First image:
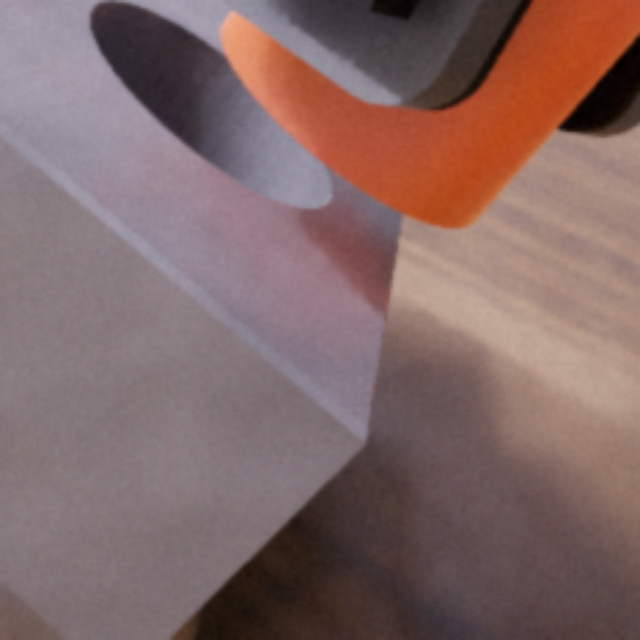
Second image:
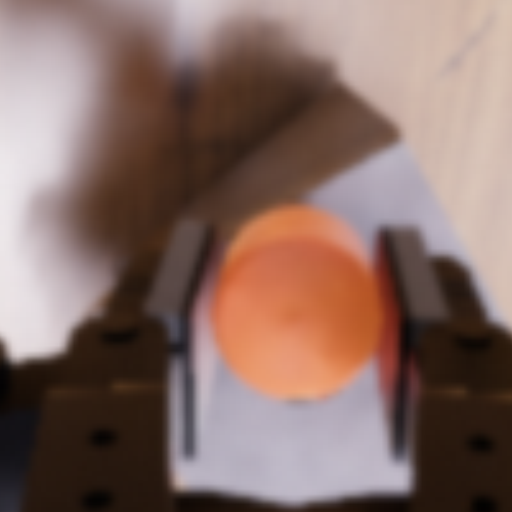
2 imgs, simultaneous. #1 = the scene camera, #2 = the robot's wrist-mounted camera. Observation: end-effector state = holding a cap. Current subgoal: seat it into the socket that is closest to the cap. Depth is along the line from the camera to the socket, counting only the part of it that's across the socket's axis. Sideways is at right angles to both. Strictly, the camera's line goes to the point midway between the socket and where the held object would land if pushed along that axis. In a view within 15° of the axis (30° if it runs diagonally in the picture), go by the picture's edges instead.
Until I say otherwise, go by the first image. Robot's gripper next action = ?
Swing the cap's rear end 3° away from the camera, pivoting on its leading end. Move the cap 10.2 mm left and 5.9 mm away from the camera. Then slide it straight in.
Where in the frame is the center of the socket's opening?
(212, 99)
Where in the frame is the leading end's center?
(348, 116)
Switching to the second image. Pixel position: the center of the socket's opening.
(297, 331)
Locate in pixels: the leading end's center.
(298, 281)
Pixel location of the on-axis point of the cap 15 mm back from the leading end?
(297, 303)
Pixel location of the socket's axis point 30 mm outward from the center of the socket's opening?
(285, 385)
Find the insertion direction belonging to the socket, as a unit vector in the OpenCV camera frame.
[0.06, -0.15, 0.99]
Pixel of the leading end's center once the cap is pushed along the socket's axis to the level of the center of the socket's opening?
(301, 270)
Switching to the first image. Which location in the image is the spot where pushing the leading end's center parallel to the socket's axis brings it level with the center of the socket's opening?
(285, 188)
